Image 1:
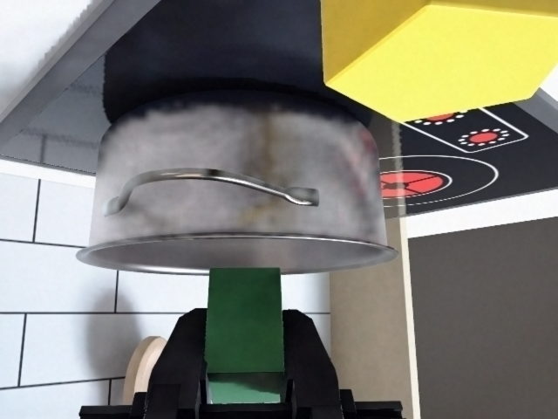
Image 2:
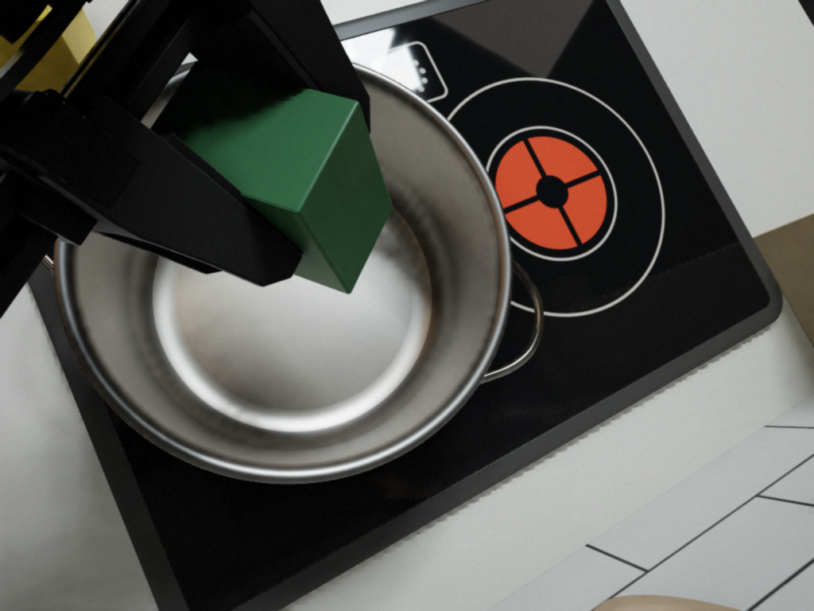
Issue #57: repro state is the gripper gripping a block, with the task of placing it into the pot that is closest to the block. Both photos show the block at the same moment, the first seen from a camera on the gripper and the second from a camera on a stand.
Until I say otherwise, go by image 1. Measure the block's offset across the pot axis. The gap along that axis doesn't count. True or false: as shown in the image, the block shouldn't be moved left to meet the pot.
False
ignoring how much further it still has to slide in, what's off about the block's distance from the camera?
it's too close
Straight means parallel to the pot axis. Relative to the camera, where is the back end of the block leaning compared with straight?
Toward the camera
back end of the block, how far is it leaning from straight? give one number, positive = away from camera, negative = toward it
-22°
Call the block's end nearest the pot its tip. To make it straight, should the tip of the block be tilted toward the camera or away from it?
The tip should be tilted 22° toward the camera.
